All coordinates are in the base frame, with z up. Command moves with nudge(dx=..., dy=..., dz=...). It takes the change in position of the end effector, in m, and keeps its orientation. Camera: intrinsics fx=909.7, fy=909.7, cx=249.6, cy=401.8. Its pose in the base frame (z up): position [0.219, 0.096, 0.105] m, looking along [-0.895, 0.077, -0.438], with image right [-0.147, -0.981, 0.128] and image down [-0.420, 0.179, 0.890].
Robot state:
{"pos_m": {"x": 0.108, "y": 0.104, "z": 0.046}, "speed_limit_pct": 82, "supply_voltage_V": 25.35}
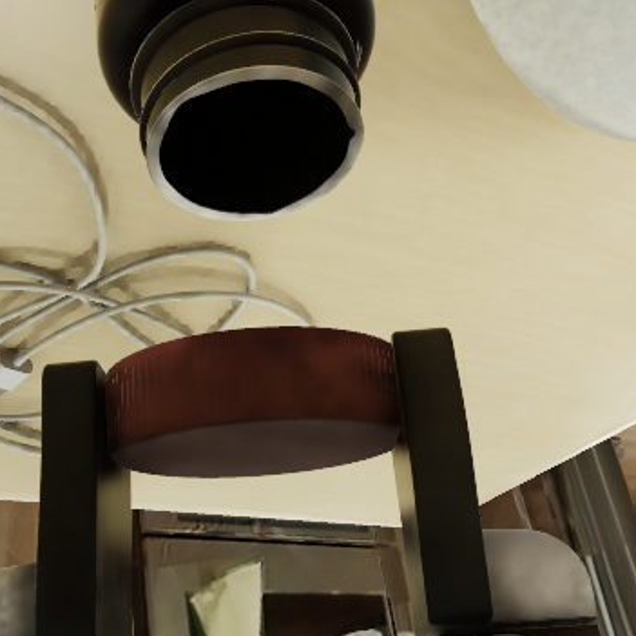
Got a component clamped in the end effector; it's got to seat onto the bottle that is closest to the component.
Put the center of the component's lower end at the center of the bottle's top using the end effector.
nudge(dx=-0.002, dy=-0.005, dz=-0.040)
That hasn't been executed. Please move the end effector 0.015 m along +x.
nudge(dx=0.015, dy=0.000, dz=0.000)
